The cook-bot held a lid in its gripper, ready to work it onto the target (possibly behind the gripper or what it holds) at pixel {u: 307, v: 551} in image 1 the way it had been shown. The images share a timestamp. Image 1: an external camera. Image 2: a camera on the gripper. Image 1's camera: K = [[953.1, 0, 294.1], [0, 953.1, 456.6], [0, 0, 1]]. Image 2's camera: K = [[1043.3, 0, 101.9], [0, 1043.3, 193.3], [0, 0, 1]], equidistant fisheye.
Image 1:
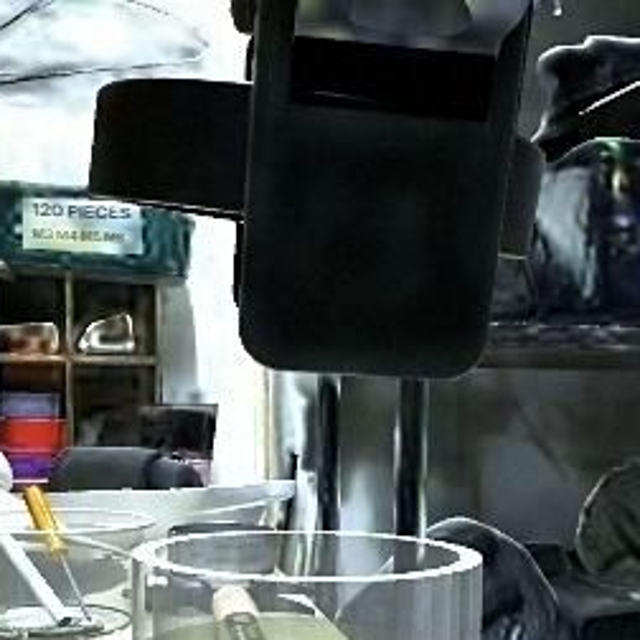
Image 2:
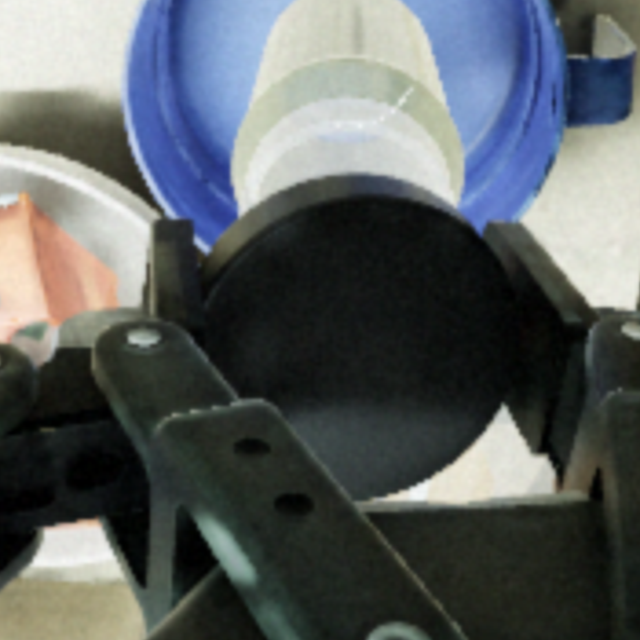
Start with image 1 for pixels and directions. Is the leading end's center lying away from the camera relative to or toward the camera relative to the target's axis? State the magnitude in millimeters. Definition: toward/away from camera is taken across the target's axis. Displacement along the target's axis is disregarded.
0 mm

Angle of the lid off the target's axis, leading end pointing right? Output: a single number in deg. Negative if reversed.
-7

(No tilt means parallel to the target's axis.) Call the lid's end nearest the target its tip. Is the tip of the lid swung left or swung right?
It's swung left.

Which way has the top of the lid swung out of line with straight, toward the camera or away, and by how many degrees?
Toward the camera, 10°

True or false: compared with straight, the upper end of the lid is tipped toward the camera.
True
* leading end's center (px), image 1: [308, 228]
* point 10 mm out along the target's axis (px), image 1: [308, 465]
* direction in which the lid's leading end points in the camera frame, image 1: [-0.14, 0.97, 0.21]
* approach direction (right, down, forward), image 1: [-0.01, 1.00, 0.04]
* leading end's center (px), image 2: [345, 329]
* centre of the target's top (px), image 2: [347, 222]
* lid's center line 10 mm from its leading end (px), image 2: [357, 358]
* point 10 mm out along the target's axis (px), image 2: [347, 246]
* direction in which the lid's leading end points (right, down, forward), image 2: [0.04, -0.31, 0.95]
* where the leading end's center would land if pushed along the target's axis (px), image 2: [347, 224]
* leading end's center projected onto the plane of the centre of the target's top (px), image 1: [303, 551]

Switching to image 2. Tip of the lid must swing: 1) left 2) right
2

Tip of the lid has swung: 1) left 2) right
1
